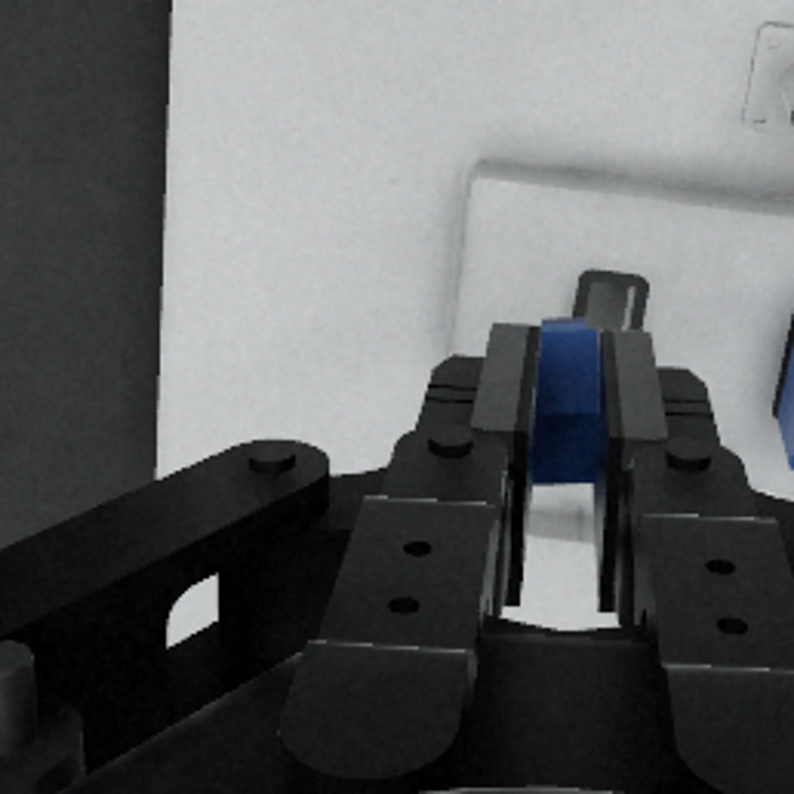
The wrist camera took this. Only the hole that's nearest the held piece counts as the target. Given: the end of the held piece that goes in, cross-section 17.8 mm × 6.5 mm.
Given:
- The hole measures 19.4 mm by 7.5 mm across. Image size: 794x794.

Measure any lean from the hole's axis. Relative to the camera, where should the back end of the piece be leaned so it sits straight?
Away from the camera

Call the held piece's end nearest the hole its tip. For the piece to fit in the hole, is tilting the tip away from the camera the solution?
No

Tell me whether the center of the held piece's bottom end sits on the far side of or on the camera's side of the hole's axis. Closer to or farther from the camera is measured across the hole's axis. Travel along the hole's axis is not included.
camera's side

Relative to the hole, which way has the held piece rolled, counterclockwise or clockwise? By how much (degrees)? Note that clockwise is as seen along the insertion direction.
counterclockwise, 10.7°

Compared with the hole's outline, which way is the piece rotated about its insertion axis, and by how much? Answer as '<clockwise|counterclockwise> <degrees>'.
counterclockwise 10.7

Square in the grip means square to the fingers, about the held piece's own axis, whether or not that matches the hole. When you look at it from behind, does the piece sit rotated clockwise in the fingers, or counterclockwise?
counterclockwise

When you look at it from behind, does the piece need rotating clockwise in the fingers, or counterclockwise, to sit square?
clockwise

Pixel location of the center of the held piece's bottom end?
(566,376)

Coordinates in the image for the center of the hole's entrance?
(605,336)

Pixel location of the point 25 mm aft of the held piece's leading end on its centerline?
(565,444)

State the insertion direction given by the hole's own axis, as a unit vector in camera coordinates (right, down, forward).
[0.04, -0.36, 0.93]

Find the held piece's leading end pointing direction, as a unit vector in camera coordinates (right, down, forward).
[0.03, -0.22, 0.98]

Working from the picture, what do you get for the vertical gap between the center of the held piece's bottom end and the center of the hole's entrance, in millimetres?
27.4 mm

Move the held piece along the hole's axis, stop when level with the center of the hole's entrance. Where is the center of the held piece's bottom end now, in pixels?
(569,293)

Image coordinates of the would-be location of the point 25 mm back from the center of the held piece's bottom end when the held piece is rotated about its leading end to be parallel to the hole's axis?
(564,470)
